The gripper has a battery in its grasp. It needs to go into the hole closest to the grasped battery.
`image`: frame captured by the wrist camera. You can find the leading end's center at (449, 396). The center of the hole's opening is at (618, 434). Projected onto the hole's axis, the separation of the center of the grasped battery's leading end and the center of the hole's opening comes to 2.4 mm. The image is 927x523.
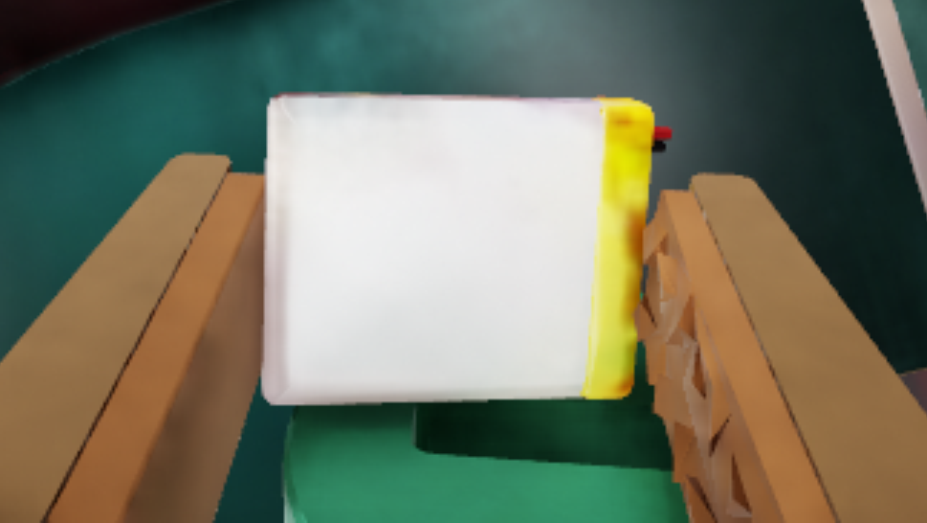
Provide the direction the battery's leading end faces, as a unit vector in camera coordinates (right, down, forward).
[-0.03, 1.00, 0.06]
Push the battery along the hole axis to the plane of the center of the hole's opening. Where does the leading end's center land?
(448, 424)
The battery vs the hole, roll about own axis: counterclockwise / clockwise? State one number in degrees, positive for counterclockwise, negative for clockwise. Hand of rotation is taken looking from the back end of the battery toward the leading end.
13
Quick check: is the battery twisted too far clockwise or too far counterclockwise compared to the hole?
counterclockwise
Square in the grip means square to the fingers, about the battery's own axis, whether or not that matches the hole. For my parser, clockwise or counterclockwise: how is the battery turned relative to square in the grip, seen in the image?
counterclockwise
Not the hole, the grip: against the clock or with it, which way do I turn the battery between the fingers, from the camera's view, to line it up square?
with
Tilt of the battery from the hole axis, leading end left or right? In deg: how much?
1 degree right
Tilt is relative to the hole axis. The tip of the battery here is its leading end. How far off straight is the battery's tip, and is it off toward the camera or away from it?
12°, toward the camera
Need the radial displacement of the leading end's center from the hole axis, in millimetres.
12.4
